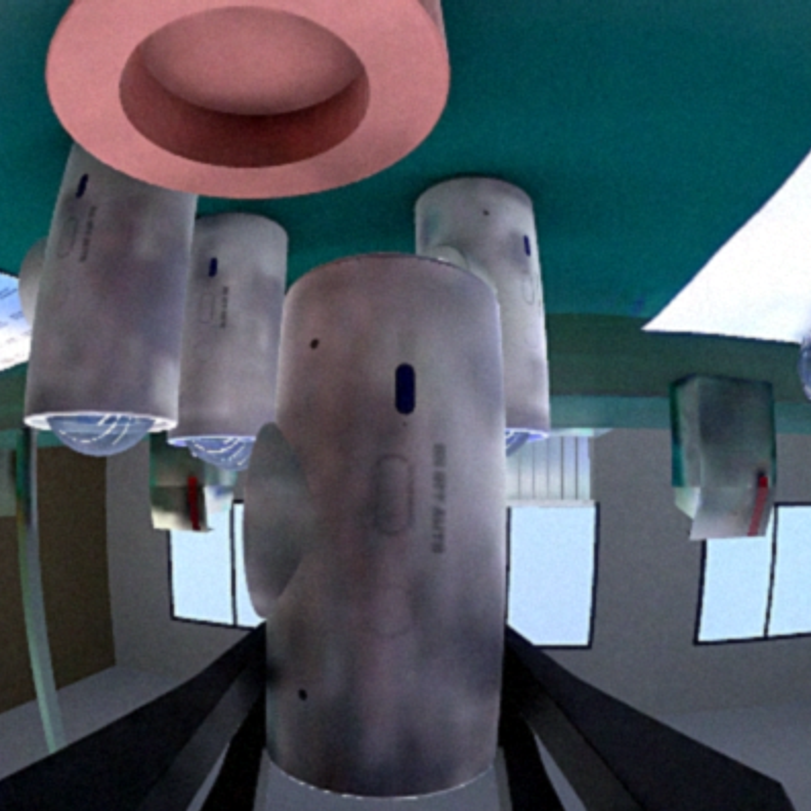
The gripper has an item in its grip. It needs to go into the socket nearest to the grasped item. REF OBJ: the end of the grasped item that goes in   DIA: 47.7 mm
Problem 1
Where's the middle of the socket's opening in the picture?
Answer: (242, 99)

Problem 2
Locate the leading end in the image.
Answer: (391, 307)

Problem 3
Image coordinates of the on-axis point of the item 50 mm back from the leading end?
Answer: (387, 533)

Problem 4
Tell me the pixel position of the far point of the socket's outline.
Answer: (253, 168)

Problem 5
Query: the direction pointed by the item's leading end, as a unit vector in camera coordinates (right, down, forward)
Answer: [0.03, -0.99, 0.11]

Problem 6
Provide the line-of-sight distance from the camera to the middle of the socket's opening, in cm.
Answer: 10.8 cm

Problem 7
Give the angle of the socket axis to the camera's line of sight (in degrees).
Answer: 46 deg

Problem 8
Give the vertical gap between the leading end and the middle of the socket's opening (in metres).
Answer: 0.034 m

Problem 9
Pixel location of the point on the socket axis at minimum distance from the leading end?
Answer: (223, 243)

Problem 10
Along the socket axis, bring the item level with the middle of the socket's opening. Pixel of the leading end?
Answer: (389, 184)

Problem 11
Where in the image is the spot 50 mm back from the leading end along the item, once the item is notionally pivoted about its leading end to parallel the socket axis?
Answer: (391, 532)

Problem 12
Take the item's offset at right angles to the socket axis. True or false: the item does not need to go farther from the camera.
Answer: True

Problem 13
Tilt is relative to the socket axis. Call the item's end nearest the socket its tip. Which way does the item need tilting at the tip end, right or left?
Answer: Left

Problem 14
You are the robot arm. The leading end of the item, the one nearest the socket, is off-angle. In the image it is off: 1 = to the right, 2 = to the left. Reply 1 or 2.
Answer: 1

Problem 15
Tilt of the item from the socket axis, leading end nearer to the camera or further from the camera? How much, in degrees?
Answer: further, 7 deg
